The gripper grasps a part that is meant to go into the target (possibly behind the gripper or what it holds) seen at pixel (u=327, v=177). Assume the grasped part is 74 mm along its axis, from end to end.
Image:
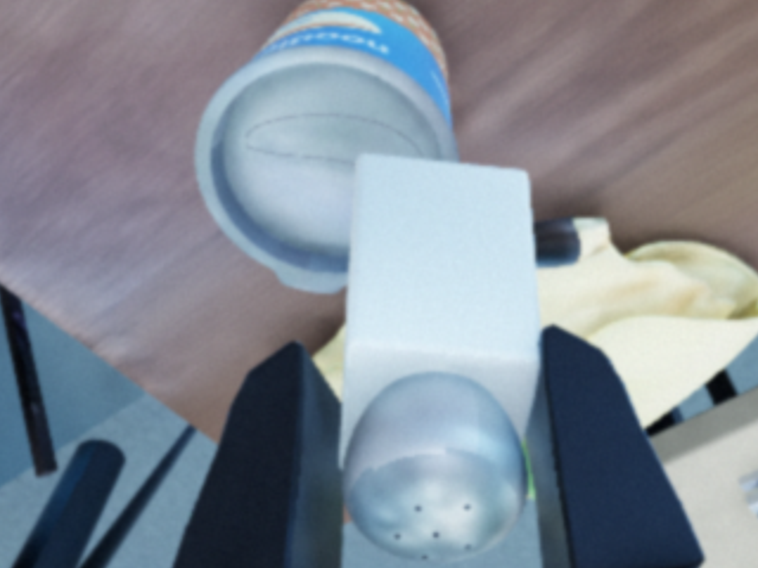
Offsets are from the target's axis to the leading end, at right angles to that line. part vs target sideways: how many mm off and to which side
26.0 mm, right
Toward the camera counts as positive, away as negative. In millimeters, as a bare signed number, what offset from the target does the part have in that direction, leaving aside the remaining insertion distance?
5.2
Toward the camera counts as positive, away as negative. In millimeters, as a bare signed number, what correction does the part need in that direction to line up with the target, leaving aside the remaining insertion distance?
-5.2
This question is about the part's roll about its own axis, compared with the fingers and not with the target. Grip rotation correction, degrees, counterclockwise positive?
+11.8°
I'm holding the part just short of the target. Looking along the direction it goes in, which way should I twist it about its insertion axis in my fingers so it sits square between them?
Counterclockwise
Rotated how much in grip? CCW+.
-11.8°
